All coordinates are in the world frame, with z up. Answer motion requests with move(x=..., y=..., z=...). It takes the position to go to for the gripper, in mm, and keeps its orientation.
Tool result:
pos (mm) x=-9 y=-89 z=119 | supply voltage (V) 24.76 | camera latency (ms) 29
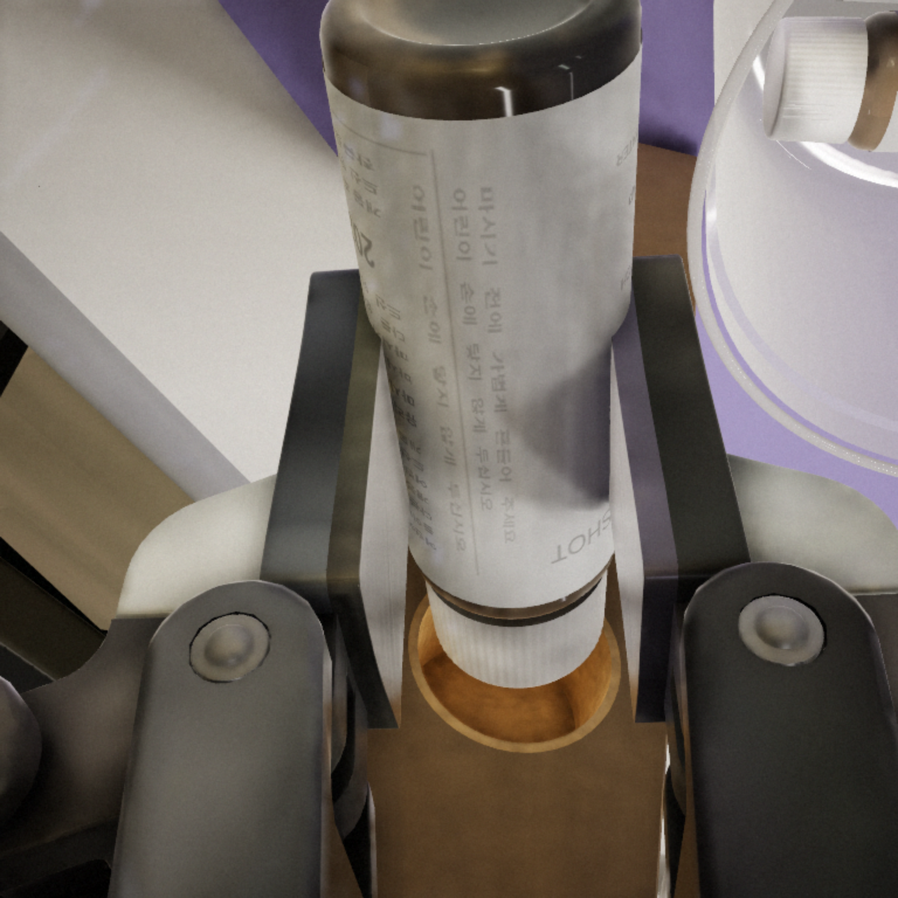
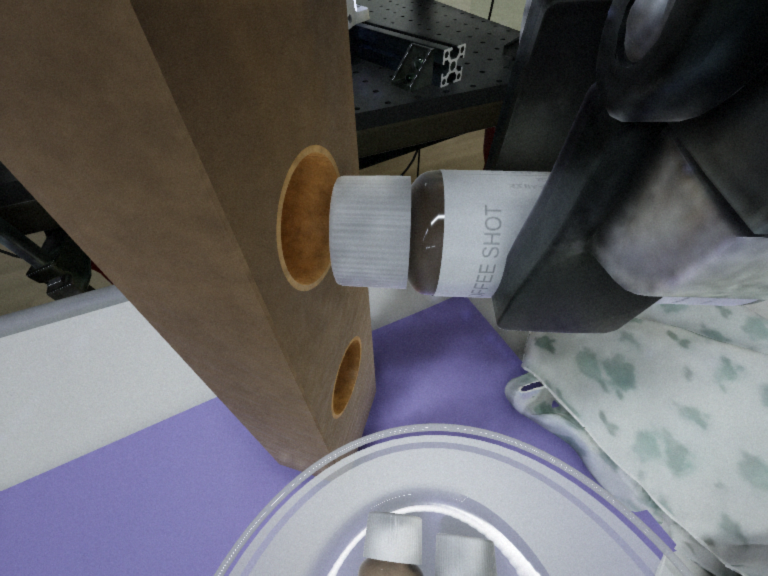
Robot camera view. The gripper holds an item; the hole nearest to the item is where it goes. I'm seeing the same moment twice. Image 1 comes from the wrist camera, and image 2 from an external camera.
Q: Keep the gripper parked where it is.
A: move(x=-9, y=-89, z=119)

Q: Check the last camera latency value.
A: 29 ms
